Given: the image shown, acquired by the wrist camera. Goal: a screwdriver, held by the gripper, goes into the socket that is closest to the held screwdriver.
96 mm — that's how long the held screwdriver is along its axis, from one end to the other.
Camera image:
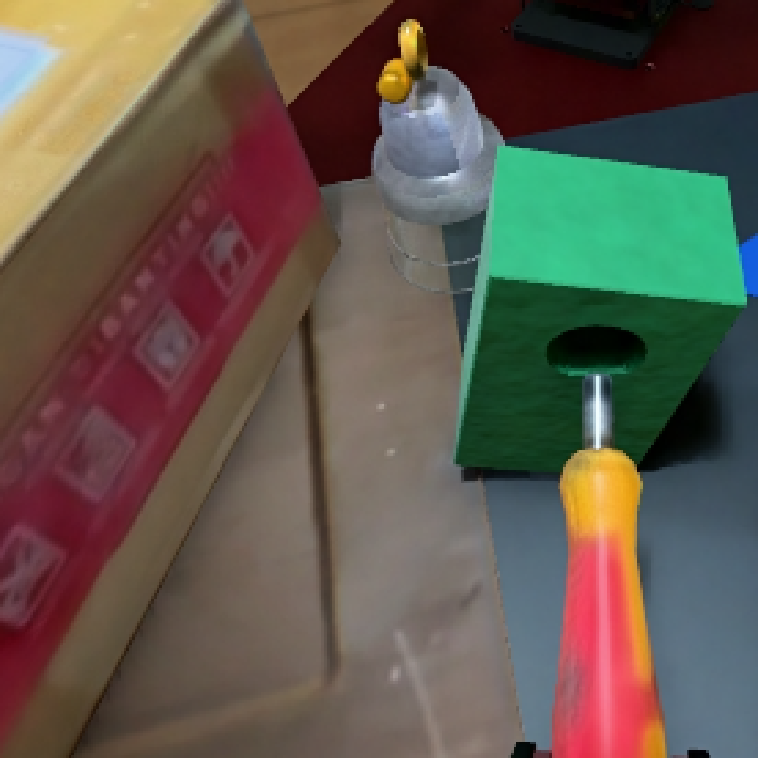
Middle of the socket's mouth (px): [596, 353]
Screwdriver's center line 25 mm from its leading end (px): [600, 497]
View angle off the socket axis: 59°
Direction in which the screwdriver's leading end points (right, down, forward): [-0.01, -0.92, 0.39]
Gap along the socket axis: 6.9 mm
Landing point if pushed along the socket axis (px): [596, 348]
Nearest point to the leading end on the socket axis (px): [596, 381]

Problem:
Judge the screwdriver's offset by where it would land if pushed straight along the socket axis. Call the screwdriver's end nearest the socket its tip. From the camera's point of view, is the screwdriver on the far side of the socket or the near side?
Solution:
The near side

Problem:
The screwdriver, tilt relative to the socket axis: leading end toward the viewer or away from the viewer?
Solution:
Toward

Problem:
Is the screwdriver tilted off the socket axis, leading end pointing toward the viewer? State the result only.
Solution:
Yes
